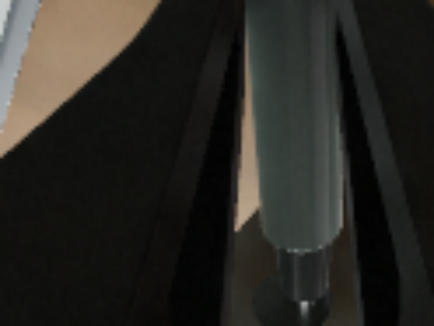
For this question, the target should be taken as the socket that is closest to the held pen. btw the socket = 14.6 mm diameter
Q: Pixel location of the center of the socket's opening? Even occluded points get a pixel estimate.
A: (292, 302)
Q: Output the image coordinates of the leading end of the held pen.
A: (306, 314)
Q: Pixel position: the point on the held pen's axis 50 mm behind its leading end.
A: (295, 104)
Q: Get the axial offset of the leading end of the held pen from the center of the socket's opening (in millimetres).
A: 5 mm
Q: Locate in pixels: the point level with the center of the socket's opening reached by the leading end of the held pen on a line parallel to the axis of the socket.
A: (306, 322)
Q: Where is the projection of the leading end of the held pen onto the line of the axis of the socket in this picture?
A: (291, 293)
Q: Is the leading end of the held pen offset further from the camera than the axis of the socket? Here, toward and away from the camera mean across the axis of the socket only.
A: No
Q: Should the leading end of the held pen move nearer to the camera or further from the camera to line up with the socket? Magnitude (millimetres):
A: Further, 5 mm
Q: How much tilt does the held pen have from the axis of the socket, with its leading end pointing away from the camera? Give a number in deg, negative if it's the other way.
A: -19
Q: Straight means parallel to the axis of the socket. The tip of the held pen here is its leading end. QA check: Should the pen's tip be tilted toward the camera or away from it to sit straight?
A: The tip should be tilted 19° away from the camera.
